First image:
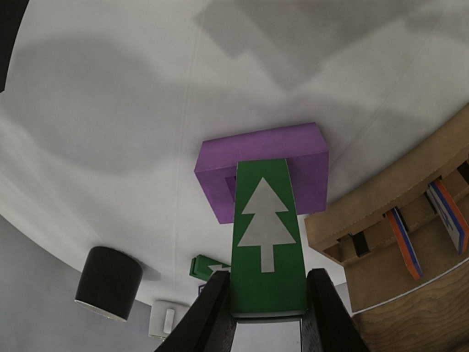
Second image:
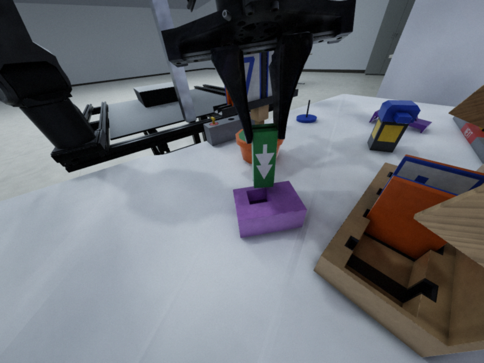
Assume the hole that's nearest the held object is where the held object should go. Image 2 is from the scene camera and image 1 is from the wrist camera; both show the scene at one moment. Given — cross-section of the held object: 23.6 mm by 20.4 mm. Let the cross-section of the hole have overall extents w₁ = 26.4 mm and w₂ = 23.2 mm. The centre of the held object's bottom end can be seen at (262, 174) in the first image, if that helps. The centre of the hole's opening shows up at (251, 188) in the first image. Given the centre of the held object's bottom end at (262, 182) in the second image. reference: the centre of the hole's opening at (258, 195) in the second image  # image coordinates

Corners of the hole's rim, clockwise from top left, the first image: (224, 177), (271, 170), (276, 198), (234, 204)
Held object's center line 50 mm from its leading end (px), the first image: (267, 265)
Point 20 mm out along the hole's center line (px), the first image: (251, 215)
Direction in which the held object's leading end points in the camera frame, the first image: [0.05, -0.67, 0.74]
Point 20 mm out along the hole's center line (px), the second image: (258, 182)
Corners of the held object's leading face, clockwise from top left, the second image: (252, 178), (270, 176), (273, 187), (254, 188)
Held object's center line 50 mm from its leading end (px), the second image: (263, 146)
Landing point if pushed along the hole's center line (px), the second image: (262, 186)
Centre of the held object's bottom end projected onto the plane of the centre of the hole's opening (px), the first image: (262, 166)
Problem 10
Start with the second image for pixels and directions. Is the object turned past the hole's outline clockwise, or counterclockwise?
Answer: clockwise
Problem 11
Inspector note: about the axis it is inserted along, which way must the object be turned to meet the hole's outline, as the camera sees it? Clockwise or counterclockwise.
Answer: counterclockwise
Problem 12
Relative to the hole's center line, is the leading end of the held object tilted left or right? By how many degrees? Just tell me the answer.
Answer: Left, 1°
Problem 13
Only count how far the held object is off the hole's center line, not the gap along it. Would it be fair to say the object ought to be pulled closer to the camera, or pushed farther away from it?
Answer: pulled
